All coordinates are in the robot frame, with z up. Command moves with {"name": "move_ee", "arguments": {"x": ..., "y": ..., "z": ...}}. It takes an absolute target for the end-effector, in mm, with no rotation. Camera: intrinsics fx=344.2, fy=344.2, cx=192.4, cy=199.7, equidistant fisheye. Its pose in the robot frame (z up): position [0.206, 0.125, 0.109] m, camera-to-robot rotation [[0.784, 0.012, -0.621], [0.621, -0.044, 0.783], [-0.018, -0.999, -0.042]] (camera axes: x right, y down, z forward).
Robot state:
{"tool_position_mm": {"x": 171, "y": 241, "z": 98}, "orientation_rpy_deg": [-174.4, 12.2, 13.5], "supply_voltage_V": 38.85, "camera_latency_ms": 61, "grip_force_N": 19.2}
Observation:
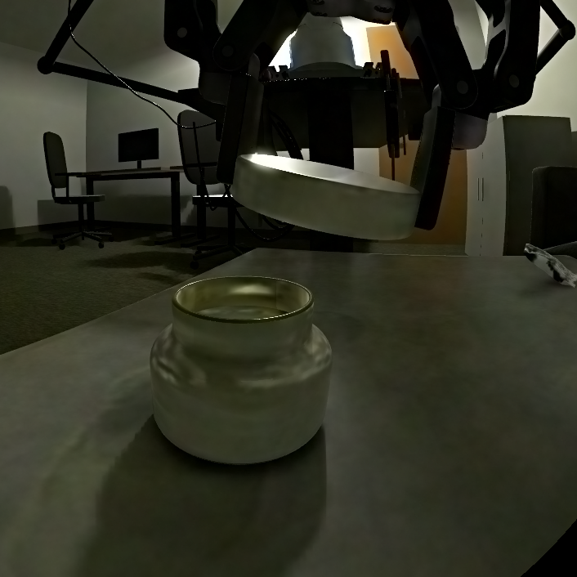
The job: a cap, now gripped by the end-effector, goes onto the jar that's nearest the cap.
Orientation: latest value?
[-174.4, 12.2, 13.5]
